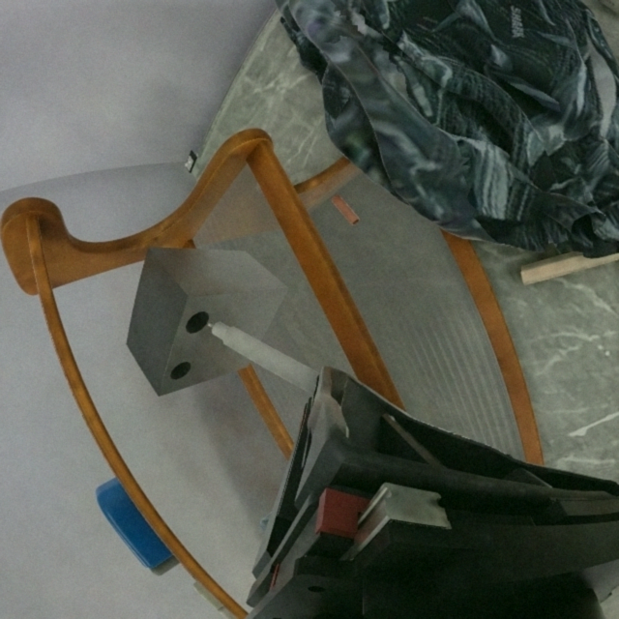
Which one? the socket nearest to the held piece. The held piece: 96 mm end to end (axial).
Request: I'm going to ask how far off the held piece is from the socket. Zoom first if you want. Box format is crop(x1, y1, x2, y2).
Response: crop(150, 290, 260, 400)
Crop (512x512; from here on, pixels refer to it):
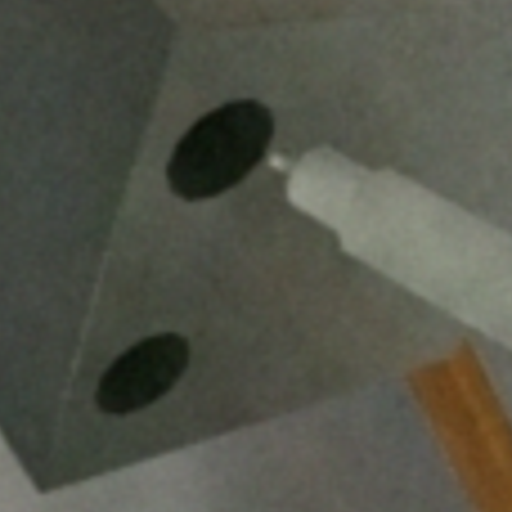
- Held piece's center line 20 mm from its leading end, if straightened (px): (381, 274)
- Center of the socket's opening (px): (221, 151)
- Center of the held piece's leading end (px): (273, 153)
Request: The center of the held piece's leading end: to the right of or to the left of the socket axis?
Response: Right
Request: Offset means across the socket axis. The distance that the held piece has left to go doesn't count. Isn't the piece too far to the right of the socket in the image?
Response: Yes
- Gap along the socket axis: 2.0 mm
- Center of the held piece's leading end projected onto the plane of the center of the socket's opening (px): (263, 142)
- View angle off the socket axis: 54.8°
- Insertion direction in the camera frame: [-0.71, -0.60, 0.38]
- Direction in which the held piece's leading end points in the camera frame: [-0.86, -0.40, 0.32]
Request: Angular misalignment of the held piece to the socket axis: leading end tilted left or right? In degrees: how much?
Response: 14.8° left
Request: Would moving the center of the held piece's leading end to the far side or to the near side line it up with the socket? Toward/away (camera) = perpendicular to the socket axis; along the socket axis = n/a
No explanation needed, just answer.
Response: Near side
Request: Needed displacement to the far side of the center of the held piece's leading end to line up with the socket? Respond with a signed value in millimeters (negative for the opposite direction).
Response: -4.1
